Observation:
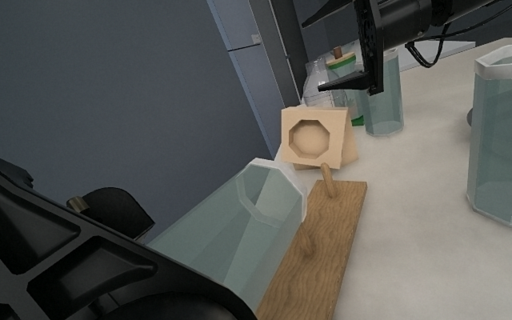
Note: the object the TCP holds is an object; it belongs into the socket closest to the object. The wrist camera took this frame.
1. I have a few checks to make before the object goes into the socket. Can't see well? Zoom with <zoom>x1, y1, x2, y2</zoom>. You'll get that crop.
<zoom>120, 80, 360, 320</zoom>
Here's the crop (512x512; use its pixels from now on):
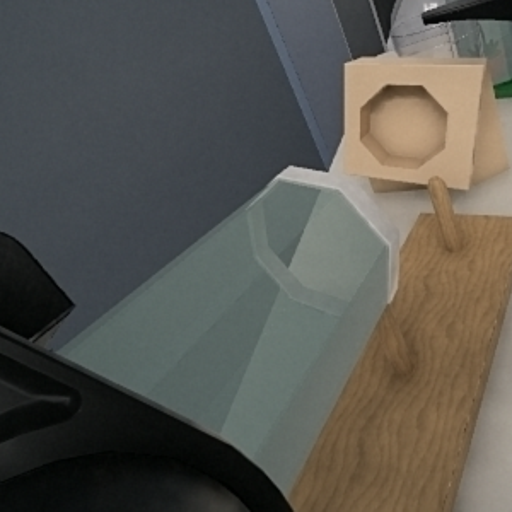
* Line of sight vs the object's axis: 45°
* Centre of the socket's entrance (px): [401, 127]

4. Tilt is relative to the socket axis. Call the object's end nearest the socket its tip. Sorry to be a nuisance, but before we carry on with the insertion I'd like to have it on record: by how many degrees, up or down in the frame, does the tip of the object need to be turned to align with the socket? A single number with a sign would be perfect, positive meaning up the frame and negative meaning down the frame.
-6°

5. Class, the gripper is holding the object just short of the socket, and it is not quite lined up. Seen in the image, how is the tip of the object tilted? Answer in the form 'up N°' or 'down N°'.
up 6°

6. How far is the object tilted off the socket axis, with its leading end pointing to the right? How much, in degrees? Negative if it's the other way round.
+5

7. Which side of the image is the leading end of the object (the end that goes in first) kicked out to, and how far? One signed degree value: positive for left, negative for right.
-5°
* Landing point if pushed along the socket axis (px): [407, 133]
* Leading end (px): [323, 239]
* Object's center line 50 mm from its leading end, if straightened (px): [277, 297]

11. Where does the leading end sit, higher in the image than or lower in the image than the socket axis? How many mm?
Lower, 4.7 mm

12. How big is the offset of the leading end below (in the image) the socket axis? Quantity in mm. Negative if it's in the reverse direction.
+4.7
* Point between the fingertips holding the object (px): [96, 497]
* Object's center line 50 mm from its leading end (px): [269, 303]

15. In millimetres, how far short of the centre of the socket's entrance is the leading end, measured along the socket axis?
Unclear at this size: roughly 183 to 224 mm. A closer look would settle it.
